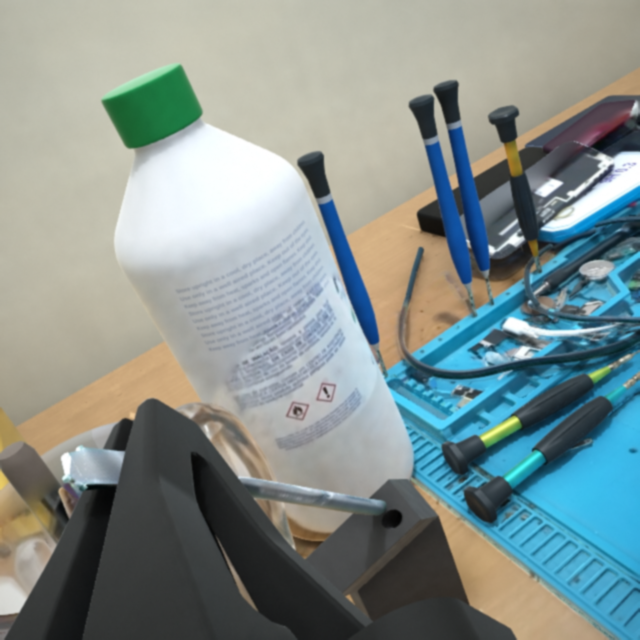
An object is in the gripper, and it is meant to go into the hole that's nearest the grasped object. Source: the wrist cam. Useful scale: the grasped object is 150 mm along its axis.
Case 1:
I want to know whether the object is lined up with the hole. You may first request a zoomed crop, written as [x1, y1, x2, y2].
[340, 460, 440, 560]
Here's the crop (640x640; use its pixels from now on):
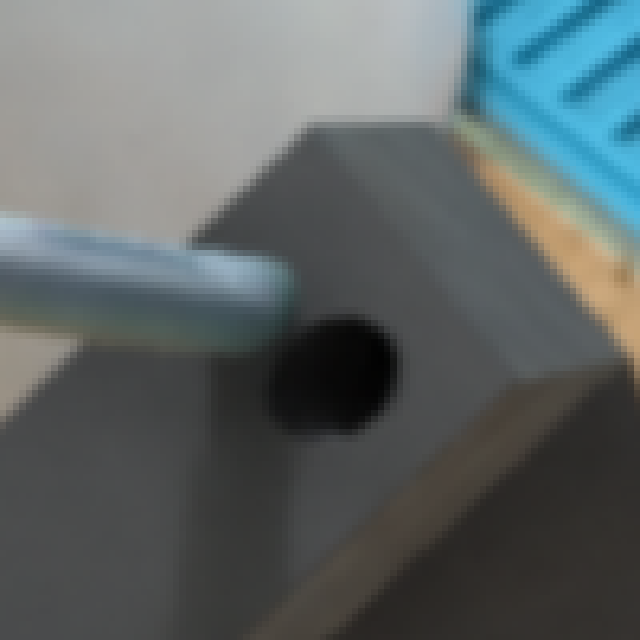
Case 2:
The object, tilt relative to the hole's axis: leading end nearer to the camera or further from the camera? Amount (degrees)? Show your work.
If it were straight, the object would be seen about 20° from end-on
It's seen about 19° from end-on
Its back end leans 20 - 19 = 1° nearer to the camera, so its leading end points further from the camera
=> 1 deg further
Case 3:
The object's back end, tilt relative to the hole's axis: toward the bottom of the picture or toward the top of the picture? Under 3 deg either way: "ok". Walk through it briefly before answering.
Leading end at (261, 309)
30 mm back along its center line: (63, 275)
If it were straight, that would be at (55, 338)
The difference has a component of 61.3 px toward the top of the picture
At about 21.45 px/mm, that's 61.3 / 21.45 = 2.9 mm
Its back end leans asin(2.9 / 30) = 6° that way, so its leading end points toward the bottom of the picture
=> Up
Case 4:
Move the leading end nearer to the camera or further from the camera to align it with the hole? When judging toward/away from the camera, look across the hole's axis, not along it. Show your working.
Leading end at (261, 309), hole at (331, 379)
Gap along the axis ≈ 0.4 mm
Pushed straight in, it lands at (264, 309)
Its miss has a component of 53.9 px further from the camera
Scale that way ≈ 17.3 px/mm
Offset = 53.9 / 17.3 = 3.1 mm
=> Nearer
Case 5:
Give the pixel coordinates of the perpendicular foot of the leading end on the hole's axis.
(329, 380)
